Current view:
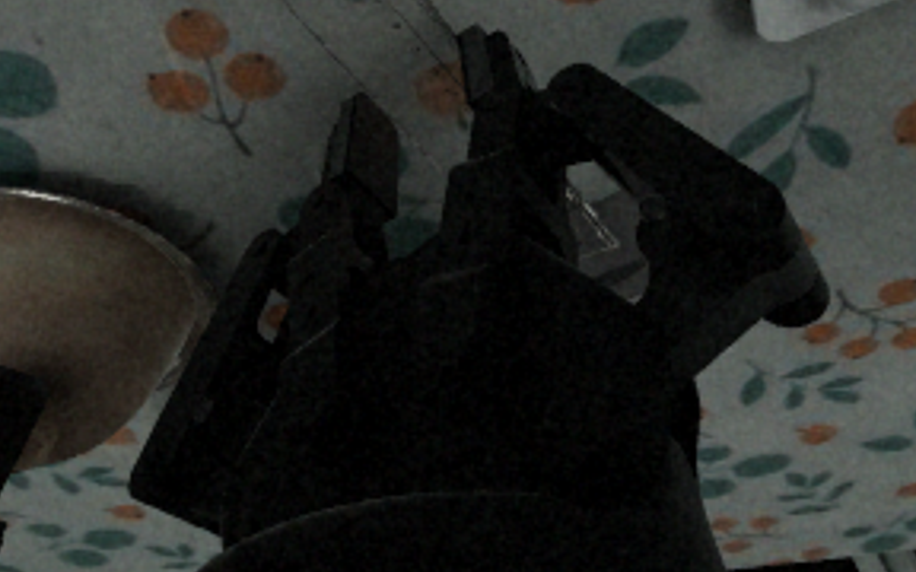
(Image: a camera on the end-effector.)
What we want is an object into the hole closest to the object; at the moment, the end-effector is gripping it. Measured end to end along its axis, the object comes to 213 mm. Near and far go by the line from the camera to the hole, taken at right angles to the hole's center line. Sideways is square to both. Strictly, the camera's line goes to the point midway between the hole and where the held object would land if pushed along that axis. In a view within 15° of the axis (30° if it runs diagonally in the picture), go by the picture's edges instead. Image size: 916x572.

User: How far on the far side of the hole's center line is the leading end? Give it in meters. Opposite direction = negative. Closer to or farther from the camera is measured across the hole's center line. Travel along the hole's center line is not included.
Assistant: 0.0134
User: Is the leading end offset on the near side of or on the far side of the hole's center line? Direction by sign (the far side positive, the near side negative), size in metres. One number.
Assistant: 0.0134
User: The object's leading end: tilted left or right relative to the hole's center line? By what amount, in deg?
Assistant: Right, 1°
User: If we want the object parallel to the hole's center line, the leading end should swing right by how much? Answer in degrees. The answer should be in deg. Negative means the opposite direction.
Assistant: -1
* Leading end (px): (577, 259)
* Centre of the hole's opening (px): (597, 284)
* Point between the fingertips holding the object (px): (426, 93)
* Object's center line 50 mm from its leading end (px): (513, 187)
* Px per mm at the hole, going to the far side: 2.3
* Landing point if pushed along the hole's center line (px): (578, 261)
